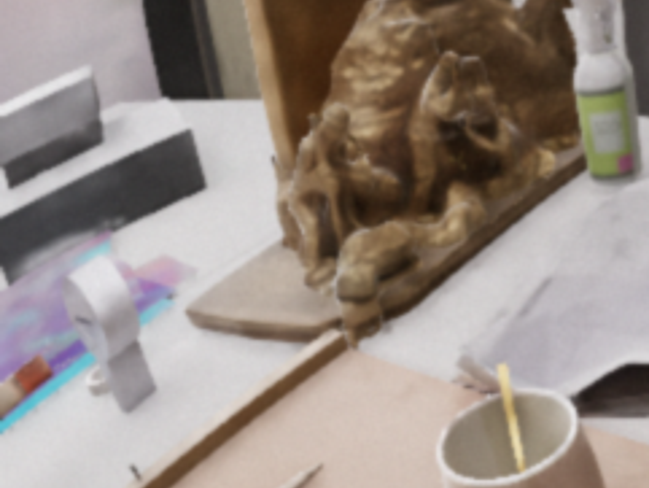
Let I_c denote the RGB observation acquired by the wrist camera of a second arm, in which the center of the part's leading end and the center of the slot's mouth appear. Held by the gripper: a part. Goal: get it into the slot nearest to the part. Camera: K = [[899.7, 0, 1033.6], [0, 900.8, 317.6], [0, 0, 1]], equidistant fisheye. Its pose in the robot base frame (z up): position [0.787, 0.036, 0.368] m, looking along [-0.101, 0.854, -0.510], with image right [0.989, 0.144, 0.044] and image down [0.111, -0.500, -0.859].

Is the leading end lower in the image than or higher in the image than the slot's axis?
Lower
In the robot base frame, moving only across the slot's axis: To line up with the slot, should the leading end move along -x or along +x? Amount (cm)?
Can't tell exactly from this view: somewhere between 1.10 cm -x and 1.60 cm +x. I'd look again from closer, or from another side.
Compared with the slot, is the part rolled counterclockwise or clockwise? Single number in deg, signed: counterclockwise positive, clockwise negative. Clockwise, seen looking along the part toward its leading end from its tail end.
-28.7
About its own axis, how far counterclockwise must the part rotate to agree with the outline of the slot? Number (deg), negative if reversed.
+28.7
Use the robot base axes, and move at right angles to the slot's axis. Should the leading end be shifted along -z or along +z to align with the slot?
+z
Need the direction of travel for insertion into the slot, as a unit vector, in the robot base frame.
[0.00, 1.00, 0.00]
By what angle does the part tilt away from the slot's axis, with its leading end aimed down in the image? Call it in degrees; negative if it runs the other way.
-0.6
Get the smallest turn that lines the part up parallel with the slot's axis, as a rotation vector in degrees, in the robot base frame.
[-1, 0, 0]
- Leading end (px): [85, 332]
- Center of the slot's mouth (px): [83, 321]
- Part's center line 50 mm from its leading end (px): [45, 364]
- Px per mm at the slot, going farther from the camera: 0.3
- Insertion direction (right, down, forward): [0.14, -0.50, 0.85]
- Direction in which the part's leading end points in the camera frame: [0.14, -0.51, 0.85]
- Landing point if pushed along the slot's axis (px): [87, 331]
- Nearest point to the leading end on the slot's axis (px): [81, 322]
